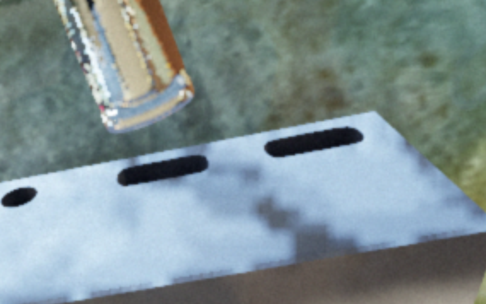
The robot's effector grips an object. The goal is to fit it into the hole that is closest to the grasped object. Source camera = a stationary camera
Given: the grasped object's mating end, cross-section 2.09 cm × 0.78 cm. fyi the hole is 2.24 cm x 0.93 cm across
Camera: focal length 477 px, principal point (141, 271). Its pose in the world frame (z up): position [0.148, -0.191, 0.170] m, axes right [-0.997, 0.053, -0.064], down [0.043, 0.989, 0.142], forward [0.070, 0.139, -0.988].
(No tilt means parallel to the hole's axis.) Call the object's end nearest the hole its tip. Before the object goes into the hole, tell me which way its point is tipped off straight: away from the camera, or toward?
Toward

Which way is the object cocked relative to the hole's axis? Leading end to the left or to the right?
Right

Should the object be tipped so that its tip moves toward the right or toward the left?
Its tip should move toward the left.

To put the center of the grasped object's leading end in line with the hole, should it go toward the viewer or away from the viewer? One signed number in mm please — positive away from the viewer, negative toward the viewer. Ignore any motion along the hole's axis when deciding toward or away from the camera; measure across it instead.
0.3

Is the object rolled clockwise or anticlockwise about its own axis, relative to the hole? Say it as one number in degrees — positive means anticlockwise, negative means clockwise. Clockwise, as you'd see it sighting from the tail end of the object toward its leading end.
2

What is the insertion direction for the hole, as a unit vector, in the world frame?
[-0.10, 0.84, -0.54]

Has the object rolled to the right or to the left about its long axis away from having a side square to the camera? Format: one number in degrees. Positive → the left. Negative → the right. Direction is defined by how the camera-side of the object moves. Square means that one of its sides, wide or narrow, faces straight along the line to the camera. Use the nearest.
2

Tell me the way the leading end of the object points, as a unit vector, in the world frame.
[-0.31, 0.84, -0.44]
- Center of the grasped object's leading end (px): (154, 120)
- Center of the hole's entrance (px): (162, 169)
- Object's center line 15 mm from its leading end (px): (127, 53)
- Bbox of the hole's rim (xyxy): [116, 154, 208, 185]
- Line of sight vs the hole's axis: 62°
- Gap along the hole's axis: 12.5 mm
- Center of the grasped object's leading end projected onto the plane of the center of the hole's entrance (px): (163, 170)
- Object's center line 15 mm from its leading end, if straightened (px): (142, 50)
